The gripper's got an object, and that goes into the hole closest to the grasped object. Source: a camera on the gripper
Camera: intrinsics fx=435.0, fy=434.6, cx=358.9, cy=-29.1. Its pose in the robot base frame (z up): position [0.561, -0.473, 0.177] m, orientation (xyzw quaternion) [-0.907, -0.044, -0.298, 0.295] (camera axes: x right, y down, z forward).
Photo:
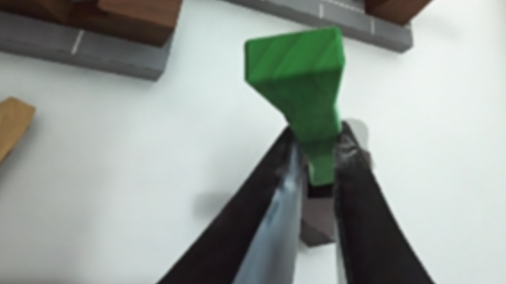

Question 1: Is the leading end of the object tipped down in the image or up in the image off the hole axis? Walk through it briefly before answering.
Leading end at (334, 169)
50 mm back along its center line: (317, 120)
If it were straight, that would be at (318, 126)
The difference has a component of 6.1 px up in the image
At about 4.63 px/mm, that's 6.1 / 4.63 = 1.3 mm
Its back end leans asin(1.3 / 50) = 1° that way, so its leading end points down in the image
Final answer: down
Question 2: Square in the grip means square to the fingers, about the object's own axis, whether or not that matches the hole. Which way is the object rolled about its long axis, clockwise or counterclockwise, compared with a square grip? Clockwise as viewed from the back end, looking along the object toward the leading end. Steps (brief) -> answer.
Across its leading end, its midline runs from (310, 173) to (359, 164)
Square in the fingers, that would run from (310, 170) to (359, 168)
So it's rolled about 7° counterclockwise
Final answer: counterclockwise
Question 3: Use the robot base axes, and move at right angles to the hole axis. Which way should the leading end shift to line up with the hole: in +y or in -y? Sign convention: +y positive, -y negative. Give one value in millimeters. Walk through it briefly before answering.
Move right ≈ -2.0 mm, along [0.80, -0.10, 0.59]
Move down in the image ≈ 2.5 mm, along [-0.08, -1.00, -0.06]
y: -2.0 × -0.1 + 2.5 × -1.0 = -2.3 mm
Final answer: -2.3
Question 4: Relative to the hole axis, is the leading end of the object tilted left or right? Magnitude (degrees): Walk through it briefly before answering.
Leading end at (334, 169)
50 mm back along its center line: (317, 120)
If it were straight, that would be at (318, 126)
The difference has a component of 0.9 px left
At about 4.51 px/mm, that's 0.9 / 4.51 = 0.2 mm
Its back end leans asin(0.2 / 50) = 0° that way
Final answer: 0 deg
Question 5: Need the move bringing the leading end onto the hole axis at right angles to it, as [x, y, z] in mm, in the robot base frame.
[-1.8, -2.3, -1.3]
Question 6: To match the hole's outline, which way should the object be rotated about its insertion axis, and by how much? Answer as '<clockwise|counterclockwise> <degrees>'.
clockwise 7
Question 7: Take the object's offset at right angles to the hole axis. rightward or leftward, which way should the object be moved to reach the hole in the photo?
leftward
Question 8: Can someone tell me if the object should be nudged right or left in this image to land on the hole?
It should be nudged left.
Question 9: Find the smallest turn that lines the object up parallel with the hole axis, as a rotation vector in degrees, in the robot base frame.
[1, 0, 1]
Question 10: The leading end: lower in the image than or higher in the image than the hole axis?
higher
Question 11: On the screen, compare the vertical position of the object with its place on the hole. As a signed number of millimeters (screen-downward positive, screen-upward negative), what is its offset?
-2.5 mm
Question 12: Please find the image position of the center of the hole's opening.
(329, 180)
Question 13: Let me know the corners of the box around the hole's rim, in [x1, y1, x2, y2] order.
[301, 162, 357, 198]
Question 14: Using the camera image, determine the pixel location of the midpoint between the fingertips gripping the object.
(320, 142)
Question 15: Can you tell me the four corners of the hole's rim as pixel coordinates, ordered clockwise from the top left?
(302, 164), (356, 162), (357, 196), (301, 198)
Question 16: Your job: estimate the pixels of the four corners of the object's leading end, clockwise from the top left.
(308, 160), (357, 151), (361, 178), (311, 187)
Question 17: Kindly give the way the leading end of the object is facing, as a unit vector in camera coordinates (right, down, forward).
[0.03, 0.58, 0.81]
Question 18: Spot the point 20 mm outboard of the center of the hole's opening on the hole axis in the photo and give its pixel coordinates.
(323, 168)
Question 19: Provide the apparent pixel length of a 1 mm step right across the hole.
3.1
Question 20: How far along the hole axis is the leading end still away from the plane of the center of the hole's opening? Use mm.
Unclear from nearly end-on: about 0 to 12 mm. A side view would settle it.
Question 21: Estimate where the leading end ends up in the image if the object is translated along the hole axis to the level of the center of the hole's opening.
(336, 171)
